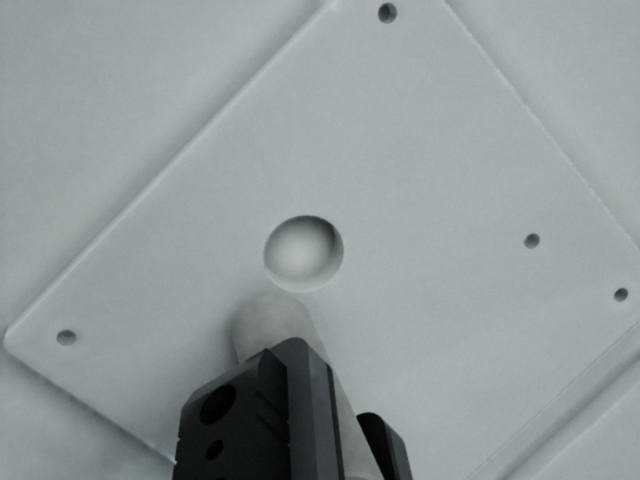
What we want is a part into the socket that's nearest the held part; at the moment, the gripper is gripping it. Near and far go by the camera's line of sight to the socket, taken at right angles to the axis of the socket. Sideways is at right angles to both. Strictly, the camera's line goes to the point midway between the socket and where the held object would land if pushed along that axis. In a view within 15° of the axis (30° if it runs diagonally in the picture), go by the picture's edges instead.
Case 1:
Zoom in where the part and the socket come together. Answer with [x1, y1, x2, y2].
[90, 160, 410, 480]
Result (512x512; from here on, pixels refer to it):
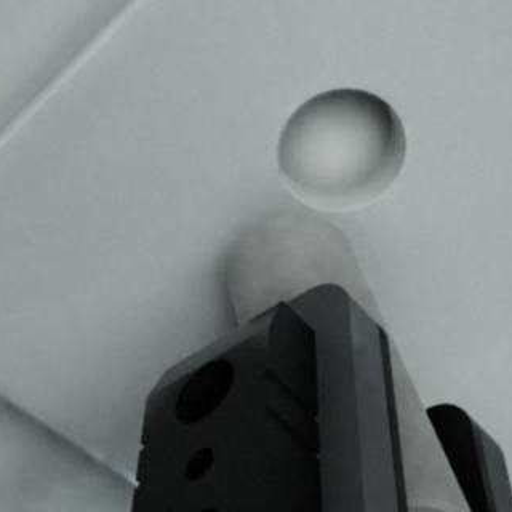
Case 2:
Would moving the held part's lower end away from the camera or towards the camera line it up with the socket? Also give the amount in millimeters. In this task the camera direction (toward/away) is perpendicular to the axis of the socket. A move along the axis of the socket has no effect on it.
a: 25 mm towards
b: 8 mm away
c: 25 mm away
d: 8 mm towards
d
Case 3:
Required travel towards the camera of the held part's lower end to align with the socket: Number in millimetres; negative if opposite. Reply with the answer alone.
+8
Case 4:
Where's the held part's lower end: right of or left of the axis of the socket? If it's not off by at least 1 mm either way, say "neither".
left
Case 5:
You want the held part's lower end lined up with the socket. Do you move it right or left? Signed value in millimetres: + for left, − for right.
-12
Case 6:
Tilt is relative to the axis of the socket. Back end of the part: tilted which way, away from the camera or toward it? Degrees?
Away from the camera, 5.7°
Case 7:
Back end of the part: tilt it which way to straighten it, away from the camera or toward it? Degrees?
Toward the camera, 5.7°
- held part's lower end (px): (291, 268)
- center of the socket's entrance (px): (342, 151)
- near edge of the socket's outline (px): (318, 95)
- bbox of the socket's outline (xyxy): [277, 89, 405, 211]
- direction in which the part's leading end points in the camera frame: [-0.25, -0.43, 0.87]
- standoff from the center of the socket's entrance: 9 mm
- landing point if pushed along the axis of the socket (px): (280, 237)
